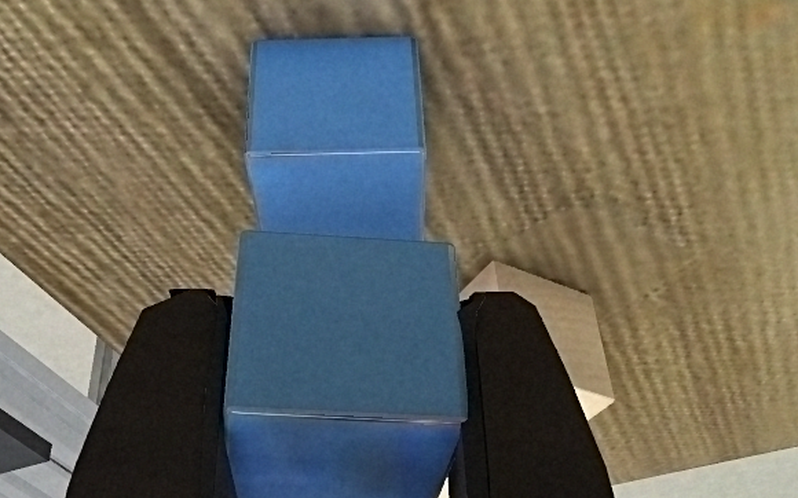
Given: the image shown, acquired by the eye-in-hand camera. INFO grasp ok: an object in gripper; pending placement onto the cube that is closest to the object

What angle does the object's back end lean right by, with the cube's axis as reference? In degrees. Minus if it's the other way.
-1
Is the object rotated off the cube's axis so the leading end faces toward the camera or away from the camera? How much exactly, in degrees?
Away, 1°
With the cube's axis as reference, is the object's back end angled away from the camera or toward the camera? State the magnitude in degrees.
Toward, 1°
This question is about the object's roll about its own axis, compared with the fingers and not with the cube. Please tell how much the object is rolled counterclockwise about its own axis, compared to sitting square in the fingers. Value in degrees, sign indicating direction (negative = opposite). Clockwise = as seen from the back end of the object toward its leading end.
-7
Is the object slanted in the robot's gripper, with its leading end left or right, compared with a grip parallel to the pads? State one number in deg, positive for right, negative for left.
0
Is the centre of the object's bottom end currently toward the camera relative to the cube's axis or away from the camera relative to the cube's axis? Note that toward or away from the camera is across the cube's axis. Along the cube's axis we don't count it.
Toward
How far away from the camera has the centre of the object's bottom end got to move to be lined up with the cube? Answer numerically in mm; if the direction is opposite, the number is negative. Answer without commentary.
11.3
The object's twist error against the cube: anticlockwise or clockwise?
The twist error is clockwise.
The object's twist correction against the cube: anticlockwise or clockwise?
The twist correction is anticlockwise.
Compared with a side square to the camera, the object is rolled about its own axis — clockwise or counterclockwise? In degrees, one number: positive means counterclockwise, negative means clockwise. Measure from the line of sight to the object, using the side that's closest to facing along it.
-5
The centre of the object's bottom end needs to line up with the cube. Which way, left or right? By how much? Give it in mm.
Right, 0.2 mm
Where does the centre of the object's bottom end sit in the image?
[338, 299]
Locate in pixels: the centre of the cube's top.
[339, 215]
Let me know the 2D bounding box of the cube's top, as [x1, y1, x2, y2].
[242, 148, 427, 274]
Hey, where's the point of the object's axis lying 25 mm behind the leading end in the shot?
[337, 446]
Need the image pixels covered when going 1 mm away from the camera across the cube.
3.9
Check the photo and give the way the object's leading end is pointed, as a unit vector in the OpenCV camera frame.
[-0.01, -0.79, 0.61]
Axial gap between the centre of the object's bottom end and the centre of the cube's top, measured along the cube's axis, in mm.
26.8 mm
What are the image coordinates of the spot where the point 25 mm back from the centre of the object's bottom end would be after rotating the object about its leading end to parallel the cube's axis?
[340, 448]
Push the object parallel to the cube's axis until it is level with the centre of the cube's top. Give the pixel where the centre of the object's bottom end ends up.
[337, 168]
